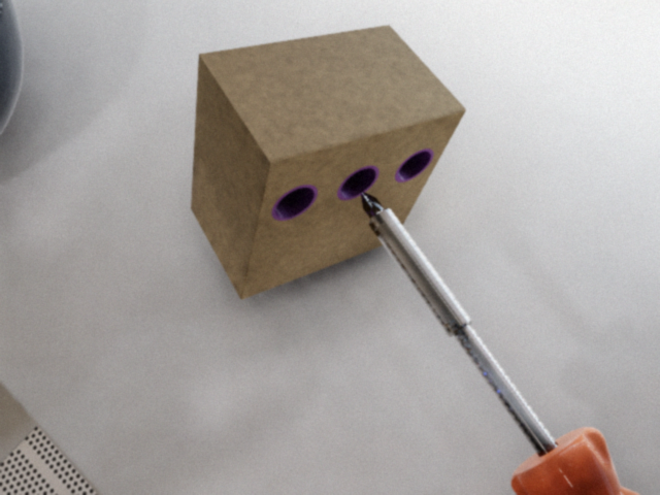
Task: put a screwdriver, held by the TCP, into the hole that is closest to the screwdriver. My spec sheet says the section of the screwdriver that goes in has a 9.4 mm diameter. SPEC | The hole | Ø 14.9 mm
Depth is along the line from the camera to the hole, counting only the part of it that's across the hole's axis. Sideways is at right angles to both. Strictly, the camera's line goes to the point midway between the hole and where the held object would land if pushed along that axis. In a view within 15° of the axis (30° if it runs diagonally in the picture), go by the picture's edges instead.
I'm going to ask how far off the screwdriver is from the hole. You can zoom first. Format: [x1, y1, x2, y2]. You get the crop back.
[310, 150, 430, 270]
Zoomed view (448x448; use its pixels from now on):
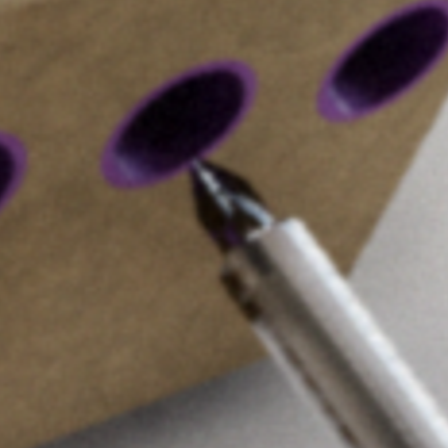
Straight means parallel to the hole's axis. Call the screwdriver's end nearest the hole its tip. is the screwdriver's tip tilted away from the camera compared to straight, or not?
no
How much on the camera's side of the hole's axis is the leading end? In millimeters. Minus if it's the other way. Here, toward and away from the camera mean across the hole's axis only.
-2.3
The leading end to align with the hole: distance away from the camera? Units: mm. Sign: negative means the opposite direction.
-2.3
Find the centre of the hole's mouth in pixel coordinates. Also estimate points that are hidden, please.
x=179, y=125
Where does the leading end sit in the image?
x=193, y=161
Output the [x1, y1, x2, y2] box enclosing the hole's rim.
[112, 70, 245, 179]
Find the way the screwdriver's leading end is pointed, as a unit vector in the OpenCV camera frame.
[-0.52, -0.78, 0.34]
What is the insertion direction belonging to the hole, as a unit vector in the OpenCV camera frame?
[-0.50, -0.76, 0.40]
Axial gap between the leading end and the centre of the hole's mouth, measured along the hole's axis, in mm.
2.8 mm
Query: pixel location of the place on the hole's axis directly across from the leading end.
x=195, y=146
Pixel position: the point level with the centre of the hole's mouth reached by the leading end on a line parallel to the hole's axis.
x=178, y=140
